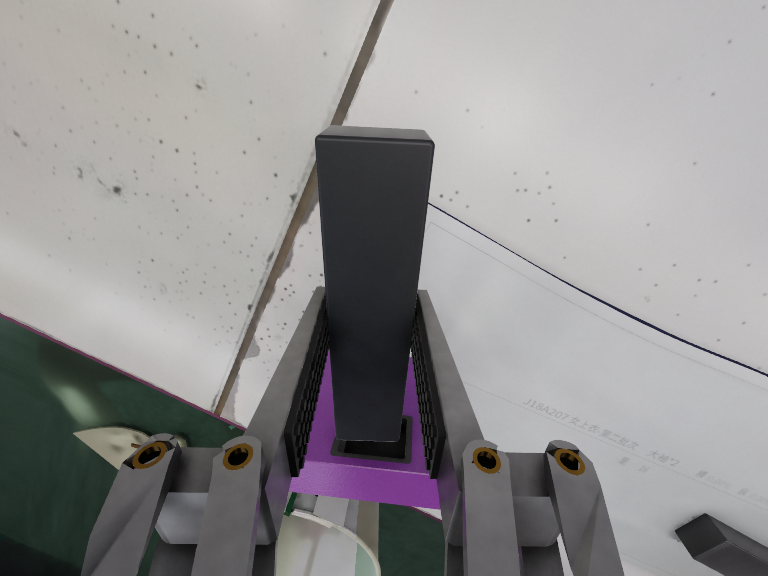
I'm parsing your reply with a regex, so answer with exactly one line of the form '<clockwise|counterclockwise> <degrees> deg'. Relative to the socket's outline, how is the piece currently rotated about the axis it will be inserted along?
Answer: counterclockwise 6 deg

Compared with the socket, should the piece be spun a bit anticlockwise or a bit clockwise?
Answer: clockwise

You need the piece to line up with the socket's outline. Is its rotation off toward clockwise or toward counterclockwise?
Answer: It's off toward counterclockwise.

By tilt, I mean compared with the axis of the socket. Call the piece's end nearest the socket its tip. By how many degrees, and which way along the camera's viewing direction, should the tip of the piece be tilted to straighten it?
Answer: 10° toward the camera

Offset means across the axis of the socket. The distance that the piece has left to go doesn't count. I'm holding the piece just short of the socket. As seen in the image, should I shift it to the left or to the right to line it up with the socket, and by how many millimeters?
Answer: To the right, 3.3 mm

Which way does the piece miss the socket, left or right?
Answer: left

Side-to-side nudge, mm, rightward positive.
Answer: 3.3 mm

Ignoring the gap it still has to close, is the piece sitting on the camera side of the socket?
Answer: Yes
